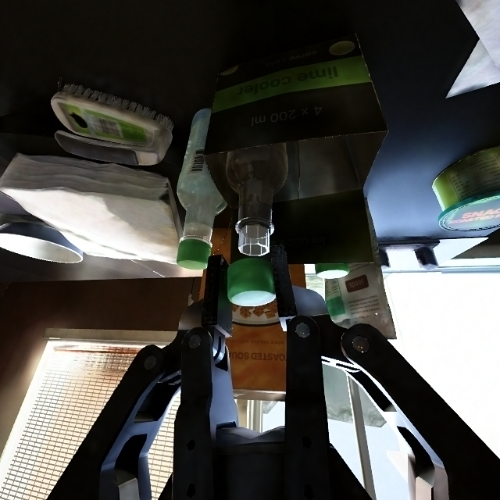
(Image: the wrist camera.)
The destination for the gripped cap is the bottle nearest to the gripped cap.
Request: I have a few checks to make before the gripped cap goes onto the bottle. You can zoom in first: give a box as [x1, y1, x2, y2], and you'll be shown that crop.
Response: [180, 200, 310, 330]
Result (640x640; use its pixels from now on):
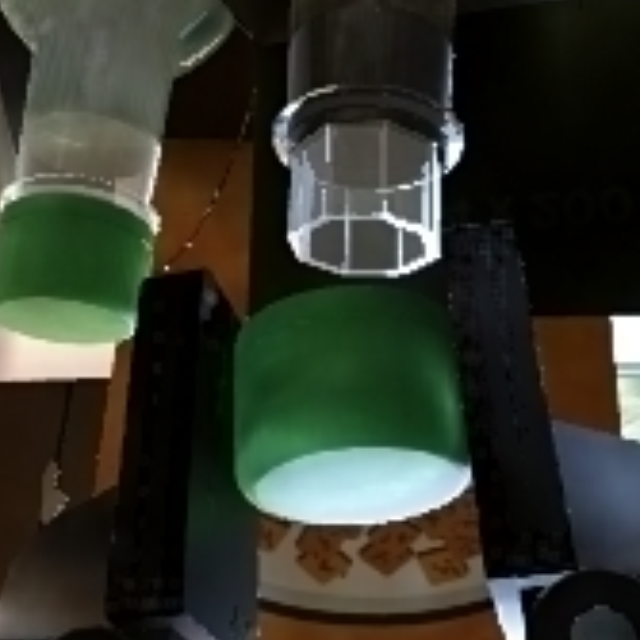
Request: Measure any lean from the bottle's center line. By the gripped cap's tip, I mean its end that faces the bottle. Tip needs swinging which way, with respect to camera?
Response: Toward the camera.
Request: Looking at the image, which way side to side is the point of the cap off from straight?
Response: Left
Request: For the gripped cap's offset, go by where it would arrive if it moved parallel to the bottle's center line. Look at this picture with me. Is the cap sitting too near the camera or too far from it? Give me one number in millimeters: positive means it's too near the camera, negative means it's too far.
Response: +12.9 mm
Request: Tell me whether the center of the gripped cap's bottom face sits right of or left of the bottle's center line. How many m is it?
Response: 0.0015 m left
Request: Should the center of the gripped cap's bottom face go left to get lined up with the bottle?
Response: No
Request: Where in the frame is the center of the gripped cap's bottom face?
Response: (348, 344)
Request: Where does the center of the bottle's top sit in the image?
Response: (363, 247)
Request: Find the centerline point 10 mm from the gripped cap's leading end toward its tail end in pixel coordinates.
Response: (353, 426)
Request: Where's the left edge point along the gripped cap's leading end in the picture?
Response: (235, 349)
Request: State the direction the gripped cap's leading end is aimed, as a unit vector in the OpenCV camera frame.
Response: [-0.05, -0.83, 0.56]
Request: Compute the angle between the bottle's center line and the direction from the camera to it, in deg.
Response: 65
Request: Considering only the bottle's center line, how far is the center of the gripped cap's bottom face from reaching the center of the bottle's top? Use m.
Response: 0.0181 m
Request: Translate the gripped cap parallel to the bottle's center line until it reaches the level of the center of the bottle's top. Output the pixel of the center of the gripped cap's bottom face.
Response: (353, 202)
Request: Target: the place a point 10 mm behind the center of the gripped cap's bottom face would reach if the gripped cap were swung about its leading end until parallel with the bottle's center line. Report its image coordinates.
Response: (345, 431)
